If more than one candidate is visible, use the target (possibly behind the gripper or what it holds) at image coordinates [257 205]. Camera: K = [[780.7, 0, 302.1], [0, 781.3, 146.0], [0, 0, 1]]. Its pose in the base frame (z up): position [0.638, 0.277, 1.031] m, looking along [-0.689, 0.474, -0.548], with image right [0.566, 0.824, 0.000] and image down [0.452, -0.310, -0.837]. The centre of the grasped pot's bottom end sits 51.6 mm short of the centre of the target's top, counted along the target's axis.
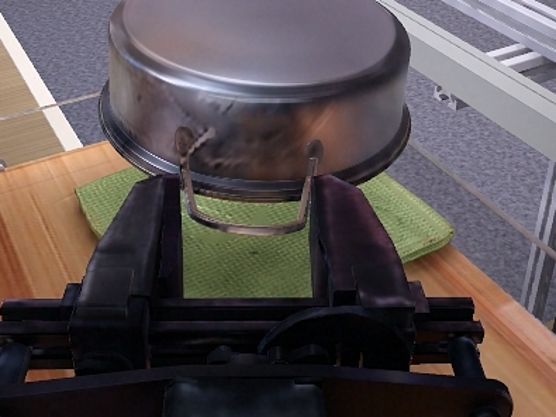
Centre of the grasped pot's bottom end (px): [255, 106]
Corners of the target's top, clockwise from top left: [64, 185], [300, 104], [465, 225], [191, 360]
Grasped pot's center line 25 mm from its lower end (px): [260, 33]
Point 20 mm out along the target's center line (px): [255, 160]
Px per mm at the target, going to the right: 2.7
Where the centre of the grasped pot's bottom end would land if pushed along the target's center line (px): [260, 234]
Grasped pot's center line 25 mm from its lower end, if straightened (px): [252, 33]
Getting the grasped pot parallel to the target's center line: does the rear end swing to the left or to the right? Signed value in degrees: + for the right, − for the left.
-5
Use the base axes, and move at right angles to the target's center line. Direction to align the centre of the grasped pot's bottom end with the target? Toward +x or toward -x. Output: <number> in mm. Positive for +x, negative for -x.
-14.7
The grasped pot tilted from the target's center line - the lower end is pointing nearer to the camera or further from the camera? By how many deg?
Further, 1°
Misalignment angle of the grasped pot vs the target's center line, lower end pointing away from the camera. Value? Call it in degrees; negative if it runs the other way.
+1
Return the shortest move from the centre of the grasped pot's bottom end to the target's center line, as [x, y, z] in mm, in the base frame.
[-14.7, 7.8, 0.0]
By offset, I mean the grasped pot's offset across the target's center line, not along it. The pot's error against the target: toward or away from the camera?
Toward
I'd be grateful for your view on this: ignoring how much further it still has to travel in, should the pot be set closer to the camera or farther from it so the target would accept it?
farther
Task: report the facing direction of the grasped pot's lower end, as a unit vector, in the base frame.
[-0.06, -0.07, -1.00]
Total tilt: 5°
